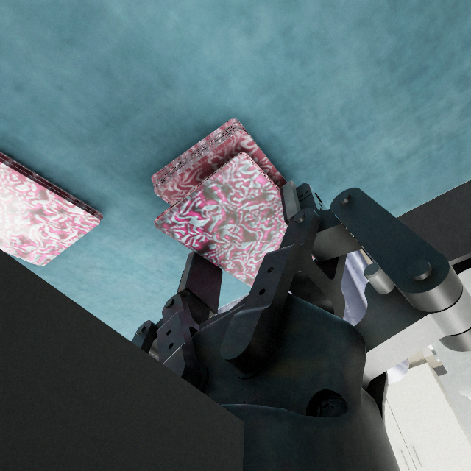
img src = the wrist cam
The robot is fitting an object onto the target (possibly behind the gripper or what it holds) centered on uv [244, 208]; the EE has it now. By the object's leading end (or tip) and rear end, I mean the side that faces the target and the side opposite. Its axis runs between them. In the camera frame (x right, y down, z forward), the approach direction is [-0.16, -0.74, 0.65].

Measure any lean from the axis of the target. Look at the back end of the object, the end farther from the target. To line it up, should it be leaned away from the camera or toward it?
Away
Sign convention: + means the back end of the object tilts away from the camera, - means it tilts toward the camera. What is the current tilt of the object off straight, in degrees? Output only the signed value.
-3
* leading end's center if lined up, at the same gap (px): x=251, y=234
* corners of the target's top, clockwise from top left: x=152, y=192, x=243, y=126, x=319, y=221, x=245, y=262
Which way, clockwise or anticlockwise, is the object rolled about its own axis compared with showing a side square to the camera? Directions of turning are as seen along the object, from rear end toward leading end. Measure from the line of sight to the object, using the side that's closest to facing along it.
anticlockwise
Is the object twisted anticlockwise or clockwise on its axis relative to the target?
anticlockwise
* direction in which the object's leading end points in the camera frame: [-0.15, -0.71, 0.69]
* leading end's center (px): x=250, y=233
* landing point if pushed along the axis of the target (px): x=244, y=207
